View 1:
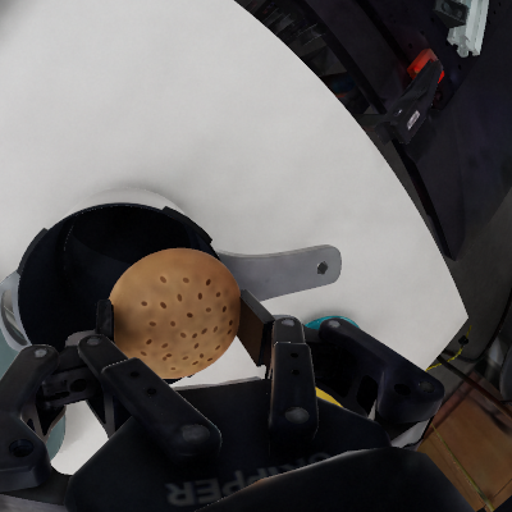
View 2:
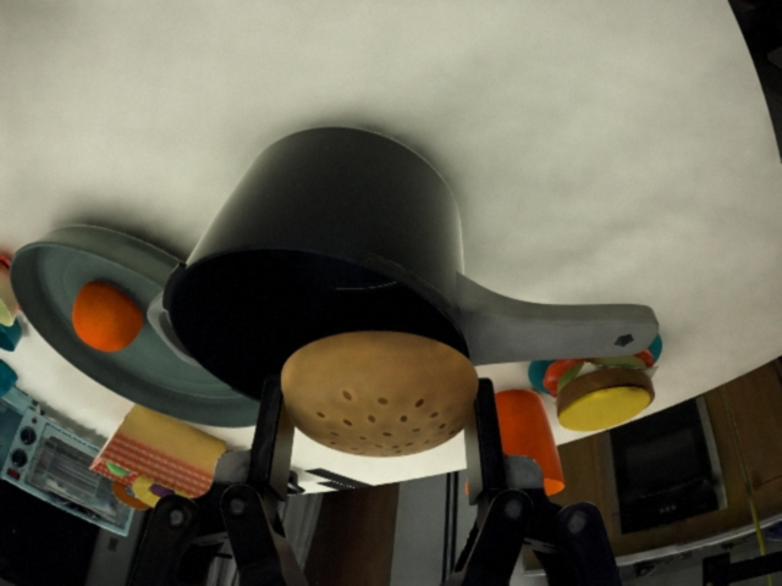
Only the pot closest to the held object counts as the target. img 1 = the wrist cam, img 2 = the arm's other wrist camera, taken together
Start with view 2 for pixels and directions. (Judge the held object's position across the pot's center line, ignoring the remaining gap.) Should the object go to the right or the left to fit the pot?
It should go to the left.
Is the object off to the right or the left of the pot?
It's off to the right.
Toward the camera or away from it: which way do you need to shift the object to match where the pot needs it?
Away
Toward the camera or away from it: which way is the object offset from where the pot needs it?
Toward
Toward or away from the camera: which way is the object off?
Toward the camera
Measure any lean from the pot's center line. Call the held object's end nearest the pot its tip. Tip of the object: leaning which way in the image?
Left
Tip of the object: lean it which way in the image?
Right
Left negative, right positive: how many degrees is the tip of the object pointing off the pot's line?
-4°
